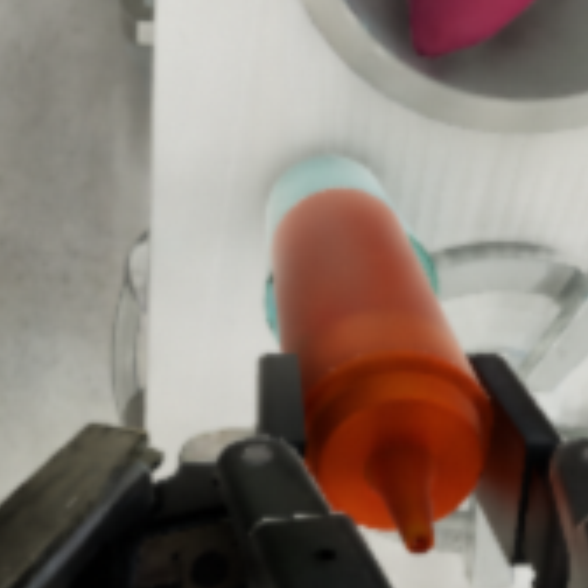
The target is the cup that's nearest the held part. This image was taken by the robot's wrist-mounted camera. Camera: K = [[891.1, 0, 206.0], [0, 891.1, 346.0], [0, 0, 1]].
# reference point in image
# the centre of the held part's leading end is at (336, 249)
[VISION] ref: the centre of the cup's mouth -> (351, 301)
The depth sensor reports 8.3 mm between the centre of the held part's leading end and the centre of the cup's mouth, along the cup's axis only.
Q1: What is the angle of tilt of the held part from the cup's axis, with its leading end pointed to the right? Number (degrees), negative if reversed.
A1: 0
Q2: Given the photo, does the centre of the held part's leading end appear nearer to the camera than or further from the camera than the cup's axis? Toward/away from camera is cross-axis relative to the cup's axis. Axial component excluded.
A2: Nearer
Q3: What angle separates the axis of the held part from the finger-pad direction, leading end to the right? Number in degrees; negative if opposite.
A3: -1
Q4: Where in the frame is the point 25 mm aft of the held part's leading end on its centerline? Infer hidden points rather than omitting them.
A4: (349, 293)
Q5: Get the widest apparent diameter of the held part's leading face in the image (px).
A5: 135
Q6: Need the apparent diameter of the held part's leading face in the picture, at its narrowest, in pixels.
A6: 122
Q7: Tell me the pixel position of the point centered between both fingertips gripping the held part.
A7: (376, 399)
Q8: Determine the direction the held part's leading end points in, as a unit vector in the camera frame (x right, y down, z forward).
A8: [0.02, -0.49, 0.87]
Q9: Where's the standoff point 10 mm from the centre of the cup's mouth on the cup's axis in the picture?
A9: (356, 318)
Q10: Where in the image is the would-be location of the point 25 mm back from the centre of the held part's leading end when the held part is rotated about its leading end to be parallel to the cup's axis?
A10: (349, 293)
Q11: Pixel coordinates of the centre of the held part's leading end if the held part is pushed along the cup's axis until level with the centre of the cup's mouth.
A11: (333, 237)
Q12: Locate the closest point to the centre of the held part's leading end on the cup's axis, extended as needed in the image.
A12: (355, 315)
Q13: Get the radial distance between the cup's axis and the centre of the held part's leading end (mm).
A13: 19.6
